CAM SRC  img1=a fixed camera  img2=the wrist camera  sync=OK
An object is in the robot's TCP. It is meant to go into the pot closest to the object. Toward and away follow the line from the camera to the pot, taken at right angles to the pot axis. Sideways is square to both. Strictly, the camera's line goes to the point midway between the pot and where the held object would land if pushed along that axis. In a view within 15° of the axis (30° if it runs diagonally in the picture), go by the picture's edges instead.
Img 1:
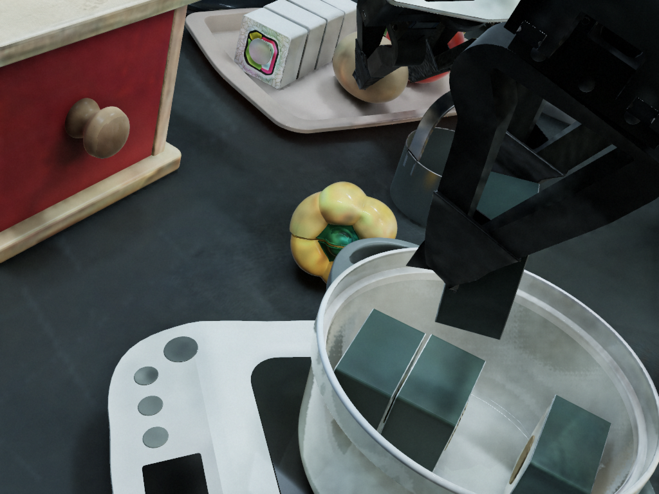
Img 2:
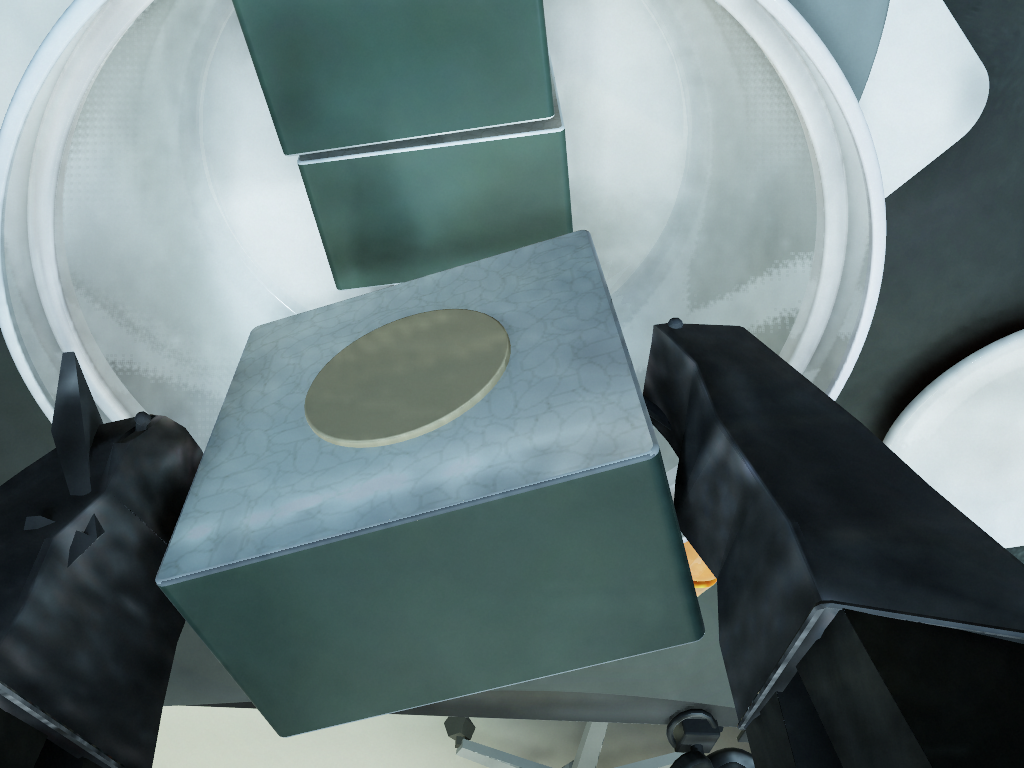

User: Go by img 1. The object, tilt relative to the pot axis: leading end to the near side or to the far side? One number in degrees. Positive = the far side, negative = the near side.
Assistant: -1

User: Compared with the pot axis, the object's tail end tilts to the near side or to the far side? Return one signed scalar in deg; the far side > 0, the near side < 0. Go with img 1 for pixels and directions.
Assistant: 1

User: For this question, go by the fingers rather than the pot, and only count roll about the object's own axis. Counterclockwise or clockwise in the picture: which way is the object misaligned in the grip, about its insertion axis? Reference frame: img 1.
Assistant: counterclockwise

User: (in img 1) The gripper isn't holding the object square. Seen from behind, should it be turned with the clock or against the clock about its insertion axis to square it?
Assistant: It should be turned with the clock.

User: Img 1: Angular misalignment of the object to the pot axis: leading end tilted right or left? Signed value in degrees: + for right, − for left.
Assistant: 6

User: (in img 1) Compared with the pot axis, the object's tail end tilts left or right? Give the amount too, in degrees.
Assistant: left, 6 degrees

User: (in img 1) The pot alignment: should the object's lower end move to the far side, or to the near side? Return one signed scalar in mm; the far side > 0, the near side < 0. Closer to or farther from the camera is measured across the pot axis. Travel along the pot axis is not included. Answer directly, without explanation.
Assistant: -1.9

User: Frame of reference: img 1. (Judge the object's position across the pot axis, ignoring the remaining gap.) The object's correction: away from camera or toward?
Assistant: Toward the camera.

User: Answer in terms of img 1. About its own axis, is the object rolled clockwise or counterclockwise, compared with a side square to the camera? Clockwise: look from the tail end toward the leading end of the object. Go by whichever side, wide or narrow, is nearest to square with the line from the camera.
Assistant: counterclockwise

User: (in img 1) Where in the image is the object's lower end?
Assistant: (473, 298)

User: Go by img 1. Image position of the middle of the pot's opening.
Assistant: (491, 362)

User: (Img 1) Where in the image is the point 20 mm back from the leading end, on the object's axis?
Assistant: (489, 246)

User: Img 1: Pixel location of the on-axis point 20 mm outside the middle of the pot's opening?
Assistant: (513, 317)

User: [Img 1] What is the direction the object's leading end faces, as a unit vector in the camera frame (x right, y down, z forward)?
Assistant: [-0.16, 0.82, 0.55]

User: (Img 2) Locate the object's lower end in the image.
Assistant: (447, 356)

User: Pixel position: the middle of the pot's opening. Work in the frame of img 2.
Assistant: (452, 348)

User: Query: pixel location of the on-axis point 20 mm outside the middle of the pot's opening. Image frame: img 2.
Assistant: (451, 452)

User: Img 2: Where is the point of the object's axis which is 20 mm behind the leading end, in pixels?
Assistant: (446, 475)

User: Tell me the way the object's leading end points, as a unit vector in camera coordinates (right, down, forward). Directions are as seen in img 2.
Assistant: [-0.06, -0.57, 0.82]

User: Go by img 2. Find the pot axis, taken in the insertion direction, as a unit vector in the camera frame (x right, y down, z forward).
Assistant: [-0.05, -0.65, 0.76]

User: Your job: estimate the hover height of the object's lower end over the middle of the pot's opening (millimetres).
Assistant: 18.8 mm

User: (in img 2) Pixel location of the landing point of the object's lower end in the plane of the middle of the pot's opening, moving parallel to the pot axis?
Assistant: (449, 263)

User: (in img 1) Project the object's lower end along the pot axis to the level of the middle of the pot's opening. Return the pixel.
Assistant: (454, 340)
